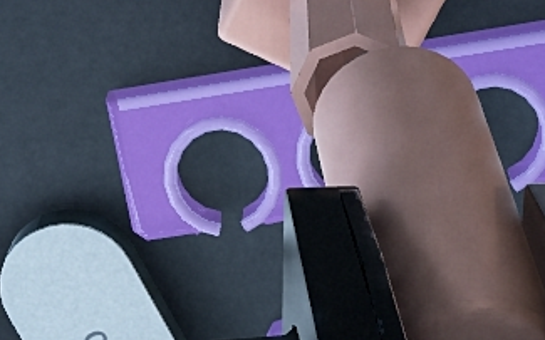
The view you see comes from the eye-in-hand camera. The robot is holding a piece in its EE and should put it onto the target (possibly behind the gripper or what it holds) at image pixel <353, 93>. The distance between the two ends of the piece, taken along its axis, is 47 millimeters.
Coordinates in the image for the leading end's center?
(395, 119)
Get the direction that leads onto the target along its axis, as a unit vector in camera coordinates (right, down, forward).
[0.11, -0.36, 0.93]
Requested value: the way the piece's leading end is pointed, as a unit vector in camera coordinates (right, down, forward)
[0.01, -0.53, 0.85]
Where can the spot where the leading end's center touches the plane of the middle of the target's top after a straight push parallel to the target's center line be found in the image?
(394, 109)
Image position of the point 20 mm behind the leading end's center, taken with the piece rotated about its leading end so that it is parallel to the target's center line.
(407, 182)
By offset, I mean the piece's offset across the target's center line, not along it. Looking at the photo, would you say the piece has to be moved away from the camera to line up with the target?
No
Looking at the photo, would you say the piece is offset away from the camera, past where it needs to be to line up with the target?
Yes
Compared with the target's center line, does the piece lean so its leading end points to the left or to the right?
left
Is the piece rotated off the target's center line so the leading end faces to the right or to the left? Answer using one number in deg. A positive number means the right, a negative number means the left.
-3
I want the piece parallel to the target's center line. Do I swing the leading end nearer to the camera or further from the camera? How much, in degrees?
further, 12°
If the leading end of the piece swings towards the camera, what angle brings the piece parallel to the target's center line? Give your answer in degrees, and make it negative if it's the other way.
-12
